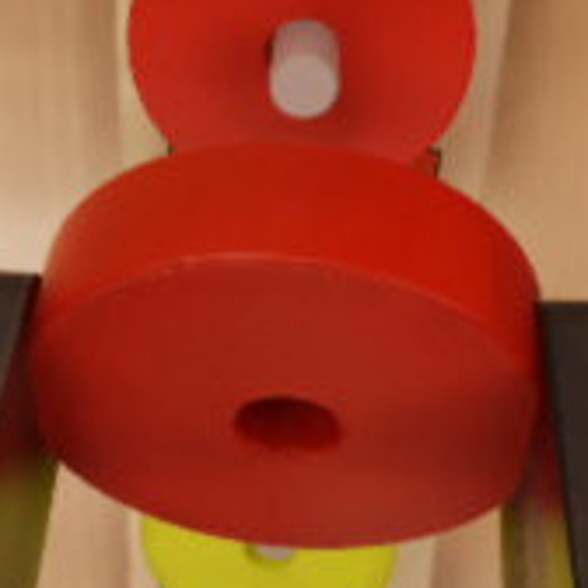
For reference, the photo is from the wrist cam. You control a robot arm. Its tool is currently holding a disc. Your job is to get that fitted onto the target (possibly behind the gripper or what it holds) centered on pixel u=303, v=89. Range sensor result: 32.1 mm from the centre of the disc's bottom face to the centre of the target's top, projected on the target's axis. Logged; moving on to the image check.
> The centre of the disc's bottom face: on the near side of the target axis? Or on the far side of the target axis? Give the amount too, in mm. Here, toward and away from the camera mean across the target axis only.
Far side, 4.0 mm
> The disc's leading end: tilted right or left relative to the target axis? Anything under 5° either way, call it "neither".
neither
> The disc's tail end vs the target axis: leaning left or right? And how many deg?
Left, 1°
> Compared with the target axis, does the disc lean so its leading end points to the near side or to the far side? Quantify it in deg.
Near side, 19°
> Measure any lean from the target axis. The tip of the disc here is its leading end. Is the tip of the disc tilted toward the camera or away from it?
toward
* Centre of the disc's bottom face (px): (287, 308)
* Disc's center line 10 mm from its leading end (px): (277, 425)
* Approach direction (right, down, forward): [0.12, -0.43, 0.89]
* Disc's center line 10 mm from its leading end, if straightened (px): (281, 392)
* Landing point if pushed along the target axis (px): (299, 125)
